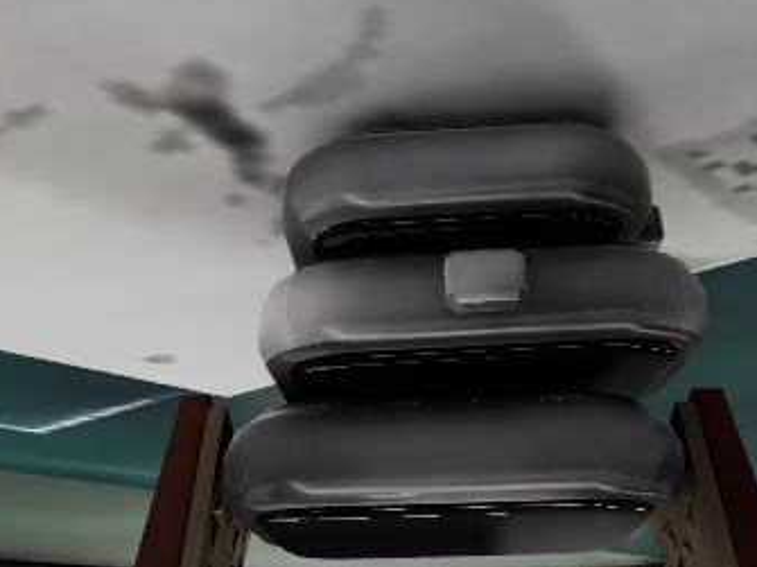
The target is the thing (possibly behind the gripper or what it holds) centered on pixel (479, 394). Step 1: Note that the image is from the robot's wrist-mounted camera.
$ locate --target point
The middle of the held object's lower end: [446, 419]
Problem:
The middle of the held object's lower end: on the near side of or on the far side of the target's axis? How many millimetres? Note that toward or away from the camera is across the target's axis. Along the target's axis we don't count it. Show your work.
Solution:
Leading end at [446, 419], target at [479, 394]
Gap along the axis ≈ 1.8 mm
Pushed straight on, it lands at [445, 405]
Its miss has a component of 8.8 px to the far side
Scale that way ≈ 1.81 px/mm
Offset = 8.8 / 1.81 = 4.9 mm
So: 4.9 mm to the far side

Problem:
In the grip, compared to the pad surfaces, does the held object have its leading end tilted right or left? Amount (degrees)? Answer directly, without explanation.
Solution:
1° left

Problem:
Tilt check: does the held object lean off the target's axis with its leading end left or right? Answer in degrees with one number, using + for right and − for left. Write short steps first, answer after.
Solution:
Leading end at [446, 419]
10 mm back along its center line: [451, 503]
If it were straight, that would be at [452, 503]
The difference has a component of 1.5 px left
At about 8.3 px/mm, that's 1.5 / 8.3 = 0.2 mm
Its back end leans asin(0.2 / 10) = 1° that way, so its leading end points right
So: 1

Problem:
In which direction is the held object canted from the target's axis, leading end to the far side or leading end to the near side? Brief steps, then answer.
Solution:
If it were straight, the held object would be seen about 78° from end-on
It's seen about 76° from end-on
Its back end leans 78 - 76 = 2° to the near side, so its leading end points to the far side
So: Far side
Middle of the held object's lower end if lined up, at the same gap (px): [480, 409]
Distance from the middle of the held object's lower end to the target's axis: 6.4 mm
